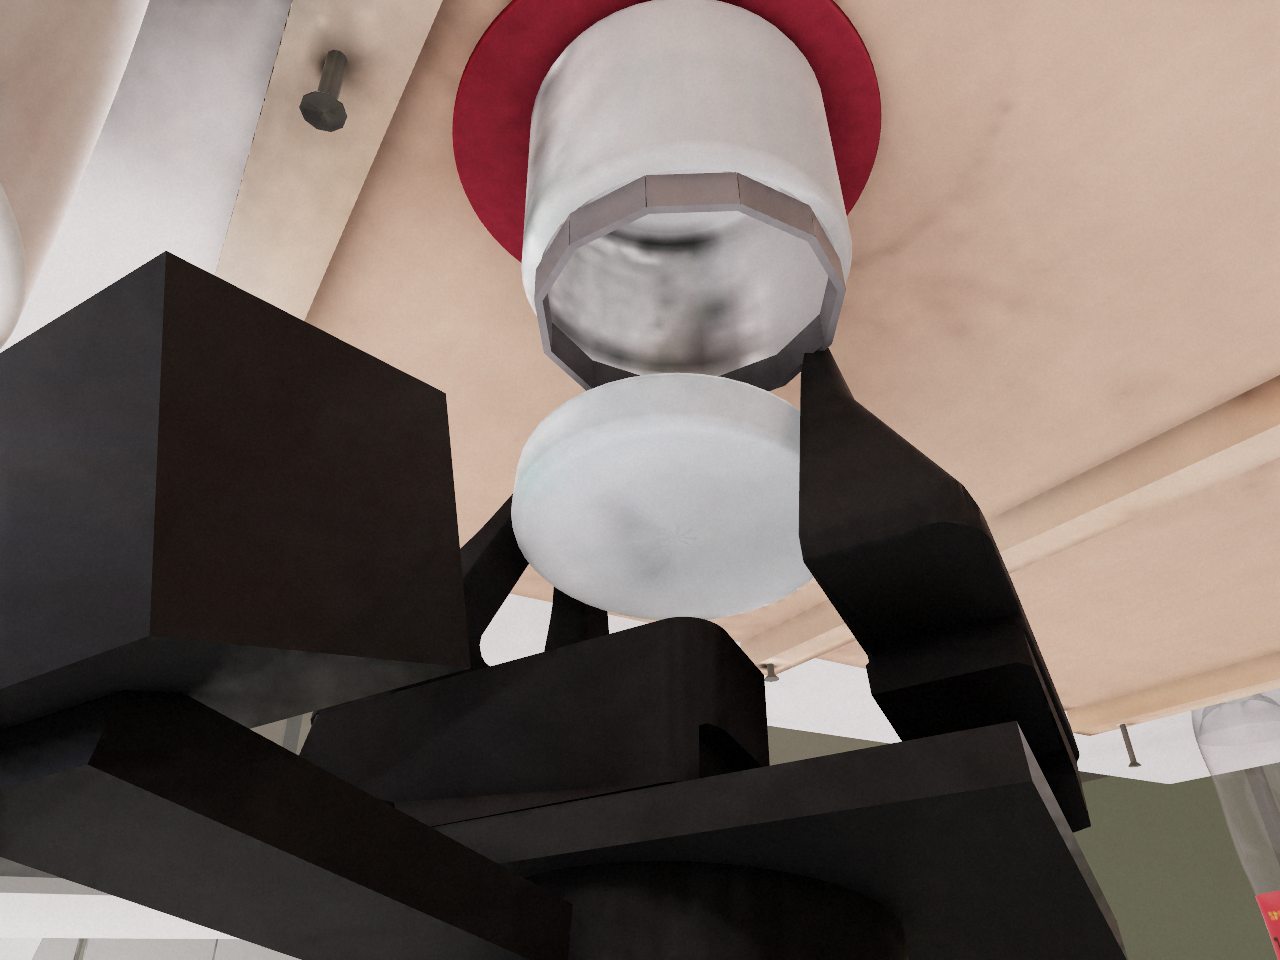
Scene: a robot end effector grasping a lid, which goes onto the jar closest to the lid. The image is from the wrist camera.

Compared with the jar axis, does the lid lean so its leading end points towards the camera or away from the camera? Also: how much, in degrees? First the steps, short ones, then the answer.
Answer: Leading end at (676, 491)
10 mm back along its center line: (675, 533)
If it were straight, that would be at (678, 538)
The difference has a component of 4.4 px towards the camera
At about 2.47 px/mm, that's 4.4 / 2.47 = 1.8 mm
Its back end leans asin(1.8 / 10) = 10° that way, so its leading end points away from the camera
Answer: 10° away

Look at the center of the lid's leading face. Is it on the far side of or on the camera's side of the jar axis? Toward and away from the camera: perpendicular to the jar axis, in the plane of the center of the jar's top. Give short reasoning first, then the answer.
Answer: Leading end at (676, 491), jar at (688, 322)
Gap along the axis ≈ 19.2 mm
Pushed straight on, it lands at (672, 409)
Its miss has a component of 85.4 px away from the camera
Scale that way ≈ 3.28 px/mm
Offset = 85.4 / 3.28 = 26.0 mm
Answer: Far side
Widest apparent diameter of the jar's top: 311 px
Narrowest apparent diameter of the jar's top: 206 px
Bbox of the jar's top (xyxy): [534, 202, 843, 410]
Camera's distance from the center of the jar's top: 15.4 cm
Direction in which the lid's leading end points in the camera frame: [0.03, -0.76, 0.65]
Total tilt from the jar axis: 11°
